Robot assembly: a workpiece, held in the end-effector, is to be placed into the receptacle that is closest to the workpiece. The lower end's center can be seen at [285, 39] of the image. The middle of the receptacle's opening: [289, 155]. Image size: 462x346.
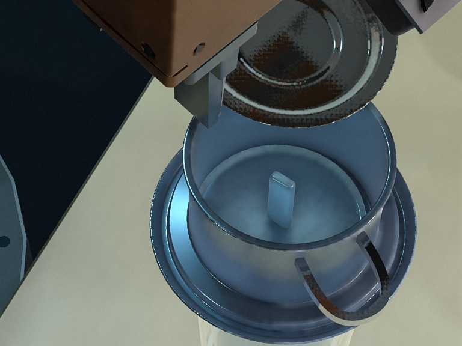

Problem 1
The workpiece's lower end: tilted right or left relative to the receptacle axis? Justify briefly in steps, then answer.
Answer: Lower end at [285, 39]
10 mm back along its center line: [290, 24]
If it were straight, that would be at [287, 22]
The difference has a component of 3.3 px right
At about 3.02 px/mm, that's 3.3 / 3.02 = 1.1 mm
Its tail end leans asin(1.1 / 10) = 6° that way, so its lower end points left
Final answer: left
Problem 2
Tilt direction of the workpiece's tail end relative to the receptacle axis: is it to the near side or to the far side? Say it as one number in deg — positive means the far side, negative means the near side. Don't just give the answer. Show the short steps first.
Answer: Lower end at [285, 39]
10 mm back along its center line: [290, 24]
If it were straight, that would be at [287, 22]
The difference has a component of 1.9 px to the near side
At about 2.44 px/mm, that's 1.9 / 2.44 = 0.8 mm
Its tail end leans asin(0.8 / 10) = 5° that way, so its lower end points to the far side
Final answer: -5
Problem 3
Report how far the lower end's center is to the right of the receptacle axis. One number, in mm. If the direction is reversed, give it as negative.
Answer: -4.7
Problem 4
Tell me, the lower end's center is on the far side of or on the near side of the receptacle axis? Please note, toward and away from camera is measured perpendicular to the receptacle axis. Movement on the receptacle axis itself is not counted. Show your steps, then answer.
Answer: Lower end at [285, 39], receptacle at [289, 155]
Gap along the axis ≈ 7.2 mm
Pushed straight in, it lands at [284, 52]
Its miss has a component of 102.5 px to the far side
Scale that way ≈ 2.5 px/mm
Offset = 102.5 / 2.5 = 41.0 mm
Final answer: far side
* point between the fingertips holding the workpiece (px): [283, 36]
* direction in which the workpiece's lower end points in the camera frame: [-0.12, 0.42, 0.90]
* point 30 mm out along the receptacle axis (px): [294, 105]
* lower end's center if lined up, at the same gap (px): [290, 144]
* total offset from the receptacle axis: 41.3 mm
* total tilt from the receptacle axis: 8 degrees
